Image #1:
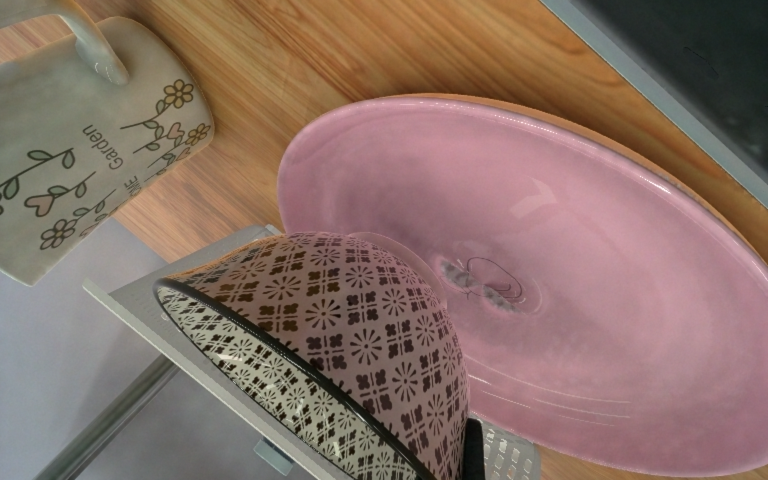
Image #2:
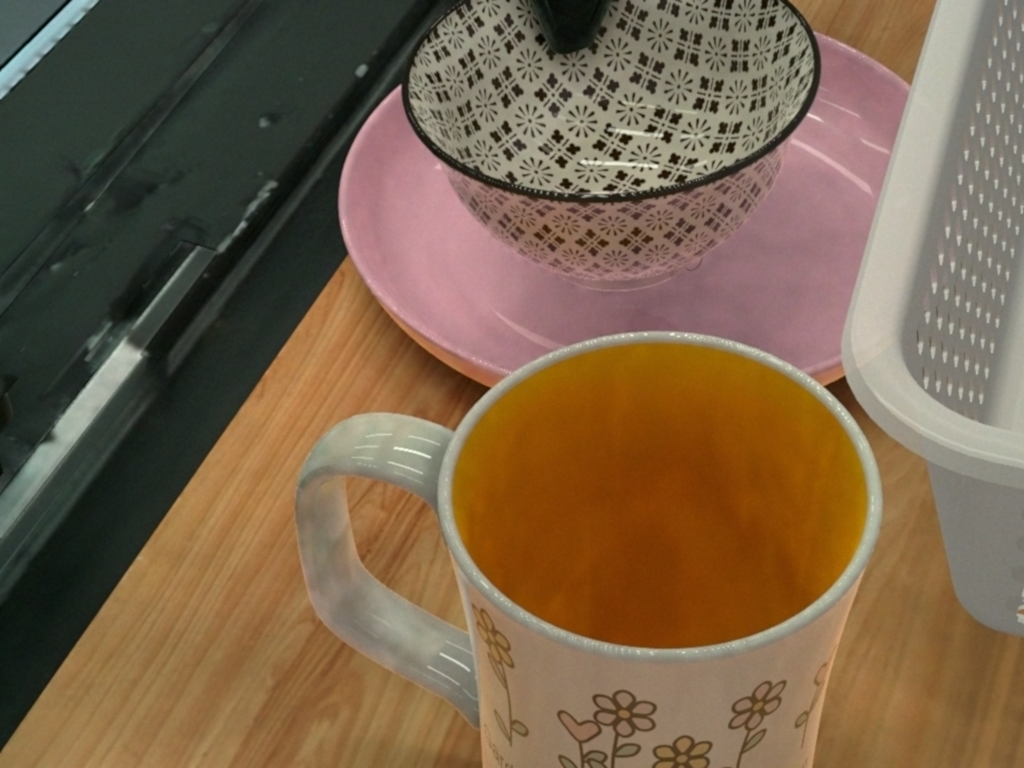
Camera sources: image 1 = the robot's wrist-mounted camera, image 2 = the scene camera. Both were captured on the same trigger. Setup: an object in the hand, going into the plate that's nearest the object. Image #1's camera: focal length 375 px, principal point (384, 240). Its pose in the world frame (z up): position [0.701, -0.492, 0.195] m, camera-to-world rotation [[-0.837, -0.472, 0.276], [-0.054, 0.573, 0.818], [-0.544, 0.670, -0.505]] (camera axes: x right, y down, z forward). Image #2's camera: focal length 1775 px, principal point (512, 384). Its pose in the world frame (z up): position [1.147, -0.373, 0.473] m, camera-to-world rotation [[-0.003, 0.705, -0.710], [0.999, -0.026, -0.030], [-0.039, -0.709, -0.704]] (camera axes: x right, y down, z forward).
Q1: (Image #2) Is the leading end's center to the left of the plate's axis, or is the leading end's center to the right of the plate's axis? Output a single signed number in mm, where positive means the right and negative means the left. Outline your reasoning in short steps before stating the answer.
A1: Leading end at (620, 236), plate at (651, 176)
Gap along the axis ≈ 3.7 mm
Pushed straight in, it lands at (620, 245)
Its miss has a component of 29.6 px to the left
Scale that way ≈ 3.23 px/mm
Offset = 29.6 / 3.23 = 9.2 mm
Final answer: -9.2
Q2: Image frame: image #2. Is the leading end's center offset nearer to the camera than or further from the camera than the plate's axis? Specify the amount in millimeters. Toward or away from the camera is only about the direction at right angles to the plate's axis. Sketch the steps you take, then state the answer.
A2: Image #2: leading end at (620, 236), plate at (651, 176)
Image #1: leading end at (391, 278), plate at (460, 324)
Let g be the gap along the axis, d the offset away from image #2's camera, and s the offset to the right in image #2
s ≈ -9.2 mm
In image #2 it looks -18.0 mm out along the axis: 0.79 g + 0.62 d + 0.01 s = -18.0
In image #1 it looks -33.2 mm across the axis (right is positive): 1.0 d - 0.06 s = -33.2
Solving: g = 3.8 mm, d = -33.8 mm
Final answer: 33.8 mm nearer
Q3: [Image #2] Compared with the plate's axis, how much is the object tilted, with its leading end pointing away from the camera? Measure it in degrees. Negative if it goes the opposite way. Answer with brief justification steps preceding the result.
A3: Leading end at (620, 236)
50 mm back along its center line: (611, 100)
If it were straight, that would be at (621, 100)
The difference has a component of 0.6 px further from the camera
At about 2.09 px/mm, that's 0.6 / 2.09 = 0.3 mm
Its back end leans asin(0.3 / 50) = 0° that way
Final answer: 0
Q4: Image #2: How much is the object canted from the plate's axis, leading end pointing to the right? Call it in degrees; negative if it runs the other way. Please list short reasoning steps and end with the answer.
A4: Leading end at (620, 236)
50 mm back along its center line: (611, 100)
If it were straight, that would be at (621, 100)
The difference has a component of 9.9 px to the left
At about 3.54 px/mm, that's 9.9 / 3.54 = 2.8 mm
Its back end leans asin(2.8 / 50) = 3° that way, so its leading end points to the right
Final answer: 3
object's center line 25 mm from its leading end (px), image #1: (356, 324)
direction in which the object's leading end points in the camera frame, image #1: [0.53, -0.64, 0.55]
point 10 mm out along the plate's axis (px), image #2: (651, 151)
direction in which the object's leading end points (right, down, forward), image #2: [0.10, 0.71, 0.70]
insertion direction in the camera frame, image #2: [0.04, 0.71, 0.70]
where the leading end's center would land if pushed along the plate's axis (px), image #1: (396, 272)
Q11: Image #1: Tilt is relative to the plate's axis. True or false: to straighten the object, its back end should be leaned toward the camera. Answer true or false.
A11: false
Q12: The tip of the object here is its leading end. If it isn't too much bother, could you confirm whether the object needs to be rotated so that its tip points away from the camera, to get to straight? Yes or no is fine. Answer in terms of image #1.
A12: No
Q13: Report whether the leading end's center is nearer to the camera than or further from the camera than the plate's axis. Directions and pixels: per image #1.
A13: nearer
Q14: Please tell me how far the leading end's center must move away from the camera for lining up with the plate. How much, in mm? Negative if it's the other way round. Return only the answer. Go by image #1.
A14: 7.1
